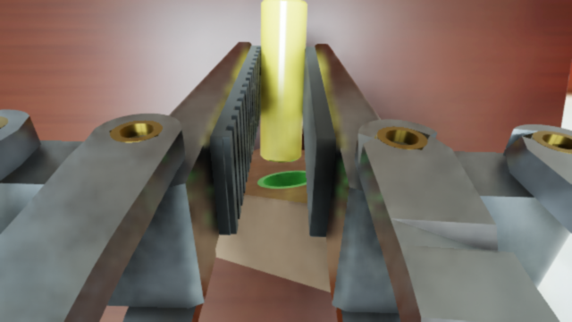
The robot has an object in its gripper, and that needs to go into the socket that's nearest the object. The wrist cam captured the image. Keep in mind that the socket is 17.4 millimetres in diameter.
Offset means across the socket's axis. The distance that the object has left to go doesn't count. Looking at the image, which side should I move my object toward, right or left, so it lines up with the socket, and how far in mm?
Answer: Right, 1.8 mm
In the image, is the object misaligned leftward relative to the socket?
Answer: Yes
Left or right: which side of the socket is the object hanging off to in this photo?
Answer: left
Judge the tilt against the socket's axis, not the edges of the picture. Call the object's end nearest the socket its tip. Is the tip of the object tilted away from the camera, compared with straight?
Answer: Yes
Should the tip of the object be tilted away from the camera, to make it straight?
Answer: No
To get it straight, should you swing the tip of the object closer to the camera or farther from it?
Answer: closer
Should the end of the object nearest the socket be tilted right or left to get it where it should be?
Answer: right
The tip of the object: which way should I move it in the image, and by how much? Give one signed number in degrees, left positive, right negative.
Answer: -8°
